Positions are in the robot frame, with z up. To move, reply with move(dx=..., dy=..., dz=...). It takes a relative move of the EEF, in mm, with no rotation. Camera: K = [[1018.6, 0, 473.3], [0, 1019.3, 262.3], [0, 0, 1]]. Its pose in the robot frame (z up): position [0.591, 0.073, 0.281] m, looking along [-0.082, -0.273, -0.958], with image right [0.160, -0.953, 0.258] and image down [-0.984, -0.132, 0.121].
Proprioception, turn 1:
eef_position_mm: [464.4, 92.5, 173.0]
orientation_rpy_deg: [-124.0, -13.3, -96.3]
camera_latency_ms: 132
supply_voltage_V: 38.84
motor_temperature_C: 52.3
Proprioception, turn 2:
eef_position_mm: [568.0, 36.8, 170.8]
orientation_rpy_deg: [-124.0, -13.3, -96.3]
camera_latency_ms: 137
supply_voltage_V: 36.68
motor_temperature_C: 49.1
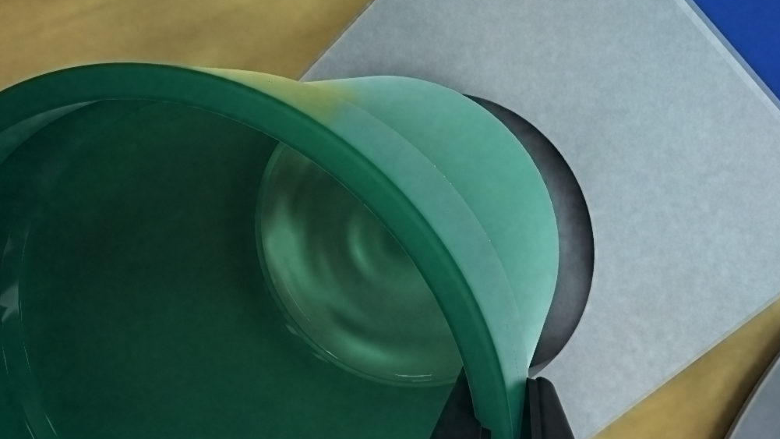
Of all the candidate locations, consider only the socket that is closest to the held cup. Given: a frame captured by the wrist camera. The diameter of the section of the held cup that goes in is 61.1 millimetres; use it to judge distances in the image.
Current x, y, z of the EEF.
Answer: [568.0, 36.8, 170.8]
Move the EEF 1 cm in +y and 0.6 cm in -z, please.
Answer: move(dx=0.0, dy=10.0, dz=-6.0)
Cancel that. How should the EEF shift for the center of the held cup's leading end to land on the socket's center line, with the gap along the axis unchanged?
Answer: move(dx=-4.7, dy=-0.4, dz=-0.4)
